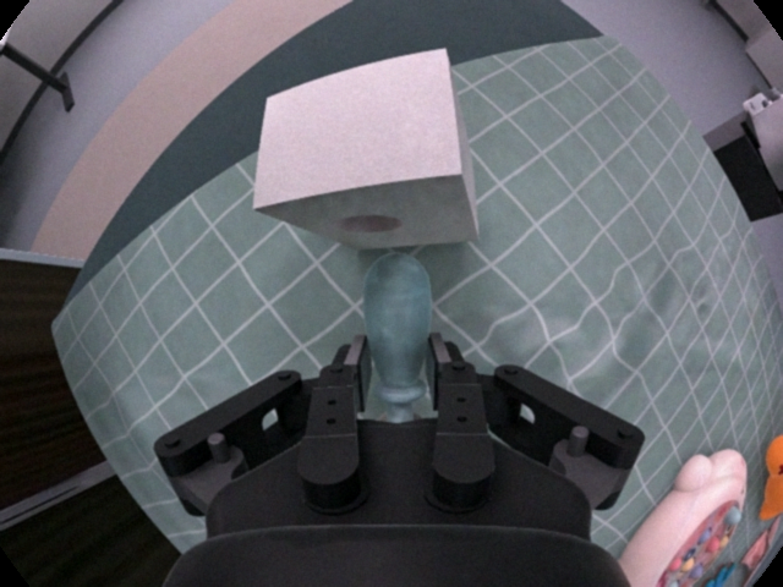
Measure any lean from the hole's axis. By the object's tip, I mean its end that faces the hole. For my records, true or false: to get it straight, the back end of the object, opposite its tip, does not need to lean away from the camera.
True
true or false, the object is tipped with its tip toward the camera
true
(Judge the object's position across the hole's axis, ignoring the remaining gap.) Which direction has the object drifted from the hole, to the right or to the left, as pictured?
It has drifted to the right.
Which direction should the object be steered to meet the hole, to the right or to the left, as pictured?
It should be steered to the left.
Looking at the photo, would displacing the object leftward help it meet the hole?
Yes
